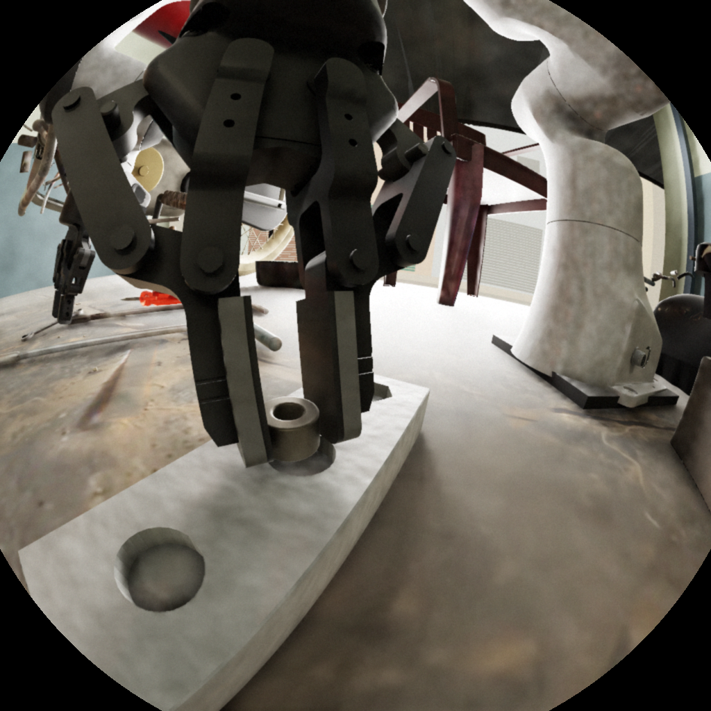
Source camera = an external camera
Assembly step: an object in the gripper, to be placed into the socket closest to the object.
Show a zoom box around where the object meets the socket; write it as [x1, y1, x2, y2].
[180, 350, 350, 520]
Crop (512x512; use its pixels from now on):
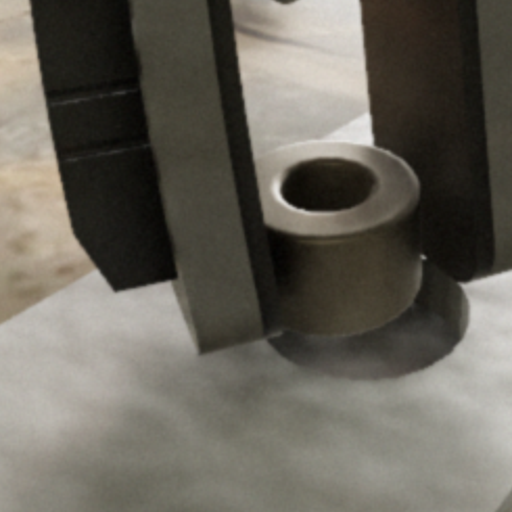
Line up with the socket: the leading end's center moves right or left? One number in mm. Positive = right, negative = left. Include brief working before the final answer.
Leading end at [331, 279], socket at [363, 306]
Gap along the axis ≈ 2.9 mm
Pushed straight in, it lands at [332, 303]
Its miss has a component of 30.3 px left
Scale that way ≈ 10.43 px/mm
Offset = 30.3 / 10.43 = 2.9 mm
Final answer: 2.9
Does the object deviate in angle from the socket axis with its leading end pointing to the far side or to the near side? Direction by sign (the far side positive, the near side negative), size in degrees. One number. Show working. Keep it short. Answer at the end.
If it were straight, the object would be seen about 53° from end-on
It's seen about 51° from end-on
Its top leans 53 - 51 = 2° to the near side, so its leading end points to the far side
Final answer: 2
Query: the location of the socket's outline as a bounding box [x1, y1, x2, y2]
[255, 245, 469, 380]
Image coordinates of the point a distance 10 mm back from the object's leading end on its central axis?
[325, 190]
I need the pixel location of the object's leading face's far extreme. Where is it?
[331, 227]
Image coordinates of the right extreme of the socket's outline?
[469, 303]
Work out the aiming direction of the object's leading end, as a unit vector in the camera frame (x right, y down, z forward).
[-0.07, 0.93, 0.35]
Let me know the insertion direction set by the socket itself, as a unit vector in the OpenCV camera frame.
[-0.09, 0.94, 0.32]
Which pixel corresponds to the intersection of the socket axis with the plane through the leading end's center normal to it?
[362, 282]
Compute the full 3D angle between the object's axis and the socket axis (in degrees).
2°
